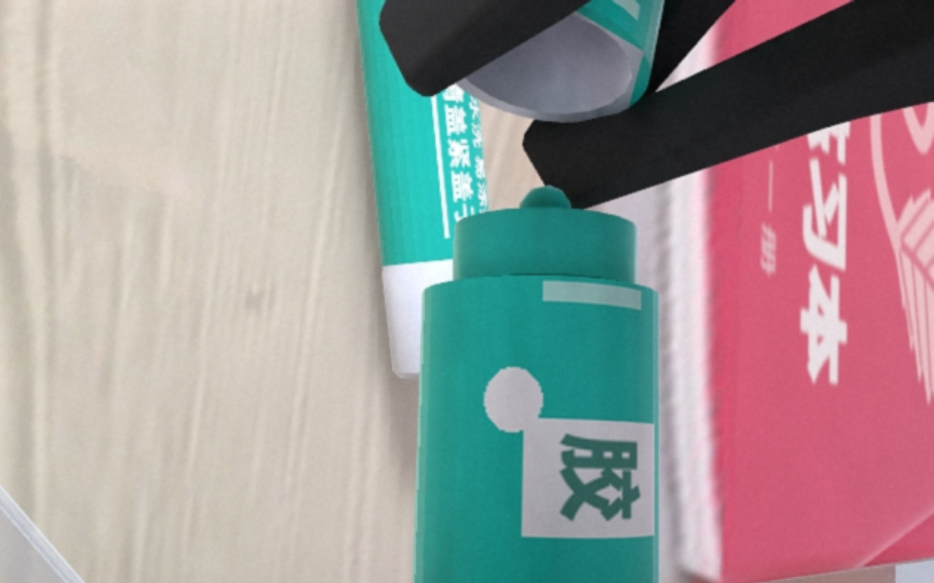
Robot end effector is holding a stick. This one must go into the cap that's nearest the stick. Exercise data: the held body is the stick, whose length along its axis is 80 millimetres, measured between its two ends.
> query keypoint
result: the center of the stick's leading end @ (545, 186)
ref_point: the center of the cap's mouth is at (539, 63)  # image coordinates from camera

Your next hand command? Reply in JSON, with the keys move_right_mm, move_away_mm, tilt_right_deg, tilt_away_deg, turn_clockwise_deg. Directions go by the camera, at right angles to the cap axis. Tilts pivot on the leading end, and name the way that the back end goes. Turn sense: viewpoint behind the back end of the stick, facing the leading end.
{"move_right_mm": -3.6, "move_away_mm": 0.4, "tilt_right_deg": -11, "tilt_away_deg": -10, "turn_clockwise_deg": 0}
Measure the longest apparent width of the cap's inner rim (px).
183 px
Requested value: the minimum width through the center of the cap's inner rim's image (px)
102 px
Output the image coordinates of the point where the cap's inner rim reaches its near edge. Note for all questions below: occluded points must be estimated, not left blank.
(549, 8)
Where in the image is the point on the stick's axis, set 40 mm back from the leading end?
(540, 564)
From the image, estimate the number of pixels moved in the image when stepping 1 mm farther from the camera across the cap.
4.9
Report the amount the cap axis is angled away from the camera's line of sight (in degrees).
57 degrees
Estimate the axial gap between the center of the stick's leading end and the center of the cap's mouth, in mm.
15.2 mm
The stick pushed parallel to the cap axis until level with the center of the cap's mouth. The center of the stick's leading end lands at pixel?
(570, 68)
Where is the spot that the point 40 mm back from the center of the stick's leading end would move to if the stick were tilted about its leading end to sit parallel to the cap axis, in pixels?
(466, 555)
